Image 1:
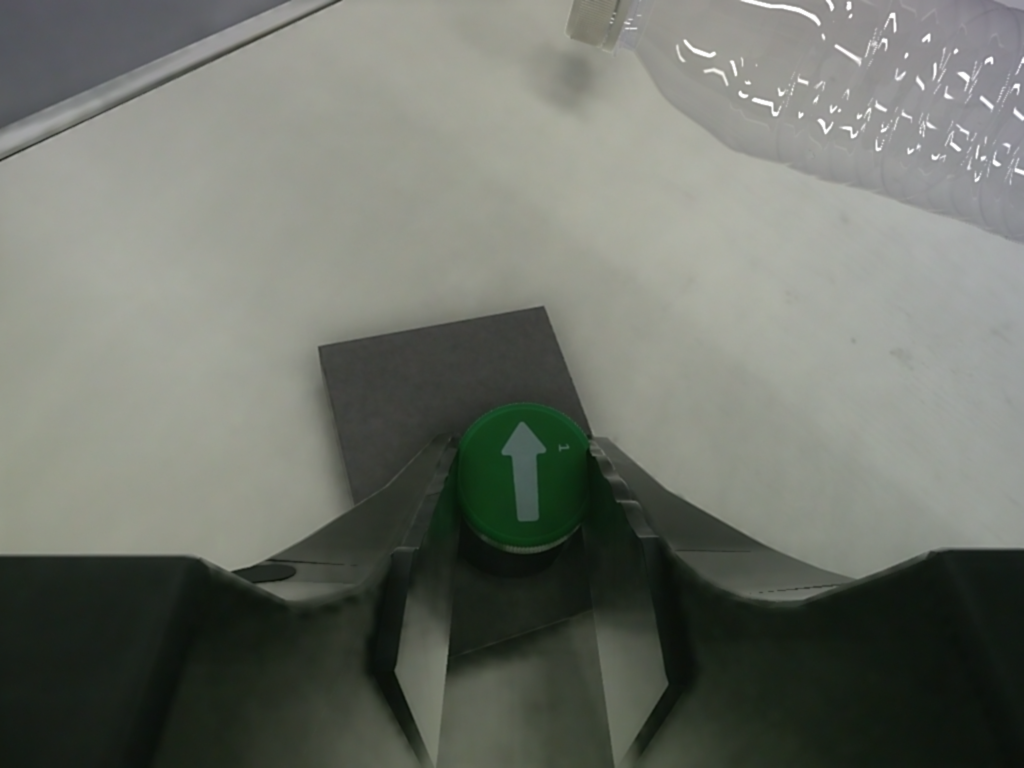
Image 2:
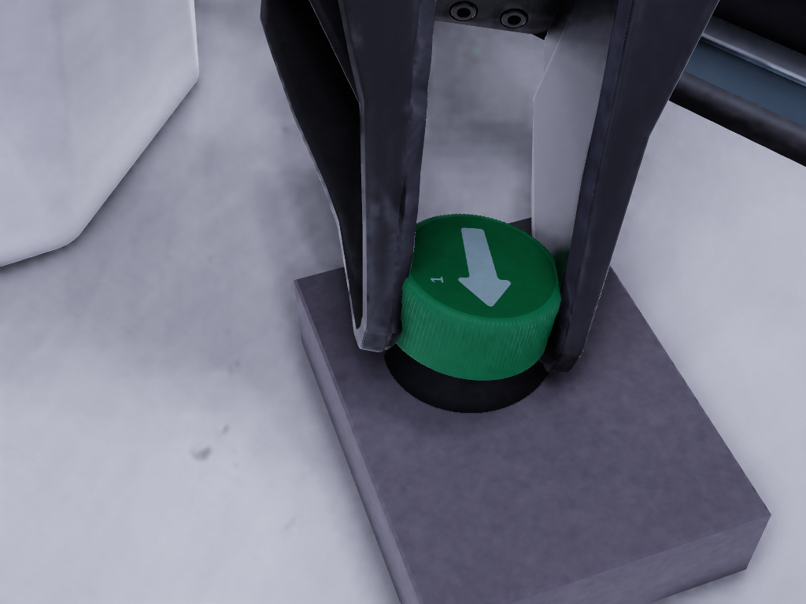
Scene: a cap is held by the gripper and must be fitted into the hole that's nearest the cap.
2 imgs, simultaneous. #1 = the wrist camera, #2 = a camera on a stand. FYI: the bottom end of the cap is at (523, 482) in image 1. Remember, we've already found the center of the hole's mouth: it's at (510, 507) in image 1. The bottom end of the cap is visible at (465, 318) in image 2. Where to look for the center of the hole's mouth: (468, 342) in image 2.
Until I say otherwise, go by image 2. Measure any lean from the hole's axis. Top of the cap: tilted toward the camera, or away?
Away

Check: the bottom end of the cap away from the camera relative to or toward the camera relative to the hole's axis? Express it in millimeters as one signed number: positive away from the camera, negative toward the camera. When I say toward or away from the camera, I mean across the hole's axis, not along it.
-2.8

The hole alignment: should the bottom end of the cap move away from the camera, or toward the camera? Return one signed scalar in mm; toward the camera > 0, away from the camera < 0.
-2.8

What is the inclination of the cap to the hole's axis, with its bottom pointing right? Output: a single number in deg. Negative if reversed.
-10

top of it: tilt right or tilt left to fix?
left
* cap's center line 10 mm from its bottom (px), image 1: (524, 474)
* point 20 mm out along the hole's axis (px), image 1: (529, 481)
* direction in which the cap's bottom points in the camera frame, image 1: [-0.01, 0.32, 0.95]
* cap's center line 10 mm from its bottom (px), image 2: (477, 276)
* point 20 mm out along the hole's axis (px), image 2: (471, 269)
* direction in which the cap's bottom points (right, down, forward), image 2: [-0.17, 0.73, 0.66]
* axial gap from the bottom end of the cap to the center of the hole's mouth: 10.1 mm
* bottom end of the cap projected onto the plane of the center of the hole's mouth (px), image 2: (463, 354)
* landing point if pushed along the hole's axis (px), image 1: (514, 495)

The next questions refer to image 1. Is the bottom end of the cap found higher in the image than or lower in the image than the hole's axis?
higher

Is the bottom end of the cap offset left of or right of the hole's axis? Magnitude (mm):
right, 1.0 mm

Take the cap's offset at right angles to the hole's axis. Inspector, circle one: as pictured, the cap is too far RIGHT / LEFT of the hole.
Right
